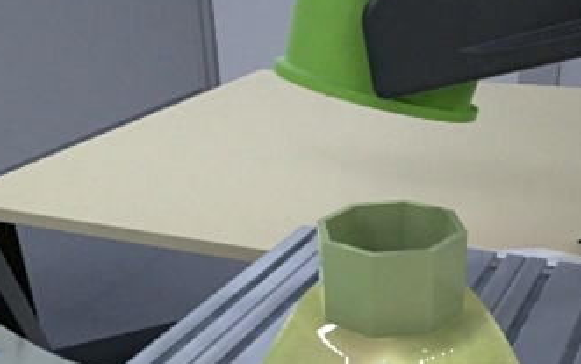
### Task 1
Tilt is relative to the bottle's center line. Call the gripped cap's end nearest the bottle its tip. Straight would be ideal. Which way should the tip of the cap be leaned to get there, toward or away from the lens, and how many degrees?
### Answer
Away from the lens, 6°

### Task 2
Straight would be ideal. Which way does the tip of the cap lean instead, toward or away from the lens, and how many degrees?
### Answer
Toward the lens, 6°

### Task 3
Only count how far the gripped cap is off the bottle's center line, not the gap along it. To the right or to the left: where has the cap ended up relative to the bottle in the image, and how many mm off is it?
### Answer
To the left, 2.6 mm

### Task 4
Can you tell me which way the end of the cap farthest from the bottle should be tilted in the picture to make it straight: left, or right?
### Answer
Left

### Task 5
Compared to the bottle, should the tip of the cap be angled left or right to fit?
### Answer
Right.
